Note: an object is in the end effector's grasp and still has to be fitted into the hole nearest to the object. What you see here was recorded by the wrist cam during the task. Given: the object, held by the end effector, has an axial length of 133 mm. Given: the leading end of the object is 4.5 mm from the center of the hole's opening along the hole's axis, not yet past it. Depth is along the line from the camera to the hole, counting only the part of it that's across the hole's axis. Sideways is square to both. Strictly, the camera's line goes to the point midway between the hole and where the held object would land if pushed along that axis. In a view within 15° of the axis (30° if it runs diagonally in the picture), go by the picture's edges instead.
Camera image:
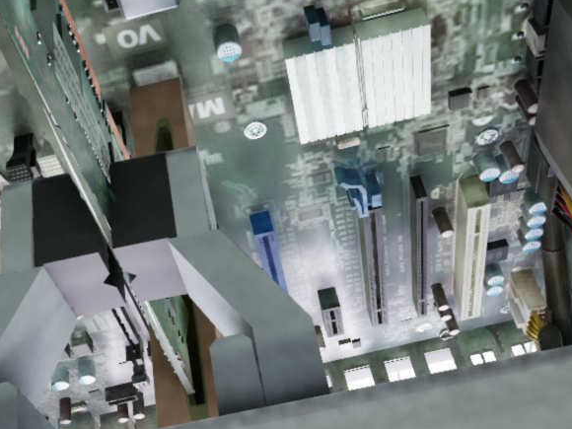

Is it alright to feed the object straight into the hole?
Not yet. Tilt the object's tail end 9° farther from the camera, pivoting on its leading end. Then slide it straight in.
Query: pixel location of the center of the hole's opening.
(186, 342)
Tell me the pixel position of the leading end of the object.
(182, 331)
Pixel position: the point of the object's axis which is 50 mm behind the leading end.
(137, 232)
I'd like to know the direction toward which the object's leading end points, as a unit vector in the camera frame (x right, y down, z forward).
[0.13, 0.53, 0.84]
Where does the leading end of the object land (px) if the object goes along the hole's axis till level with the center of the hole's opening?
(186, 340)
